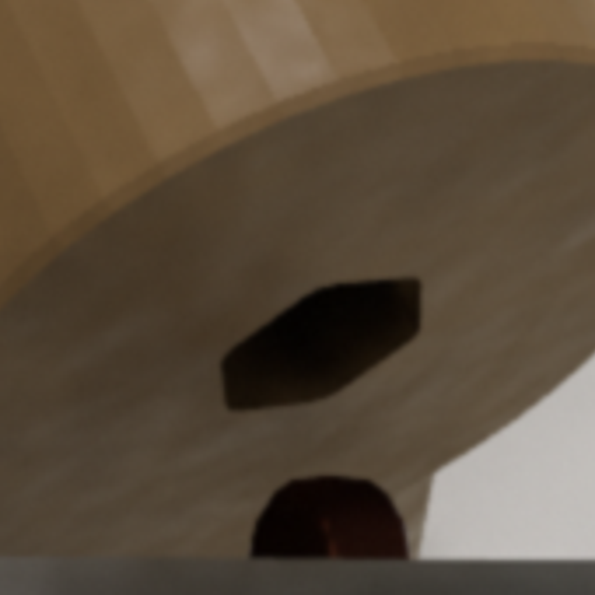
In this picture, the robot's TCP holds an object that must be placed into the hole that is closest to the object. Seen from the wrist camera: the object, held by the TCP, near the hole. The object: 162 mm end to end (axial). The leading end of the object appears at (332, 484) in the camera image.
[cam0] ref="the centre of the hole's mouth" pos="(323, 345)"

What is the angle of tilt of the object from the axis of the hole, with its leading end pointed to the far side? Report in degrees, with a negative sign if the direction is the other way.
-10
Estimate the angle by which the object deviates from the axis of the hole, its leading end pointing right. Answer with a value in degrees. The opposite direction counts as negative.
28
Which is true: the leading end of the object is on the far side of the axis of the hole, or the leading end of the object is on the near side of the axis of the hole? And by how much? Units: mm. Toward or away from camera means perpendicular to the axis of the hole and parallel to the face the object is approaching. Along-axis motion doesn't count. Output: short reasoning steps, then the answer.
Leading end at (332, 484), hole at (323, 345)
Gap along the axis ≈ 5.4 mm
Pushed straight in, it lands at (287, 396)
Its miss has a component of 29.0 px to the far side
Scale that way ≈ 8.89 px/mm
Offset = 29.0 / 8.89 = 3.3 mm
Answer: 3.3 mm to the far side
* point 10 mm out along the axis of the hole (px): (410, 514)
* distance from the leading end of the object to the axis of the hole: 4.2 mm
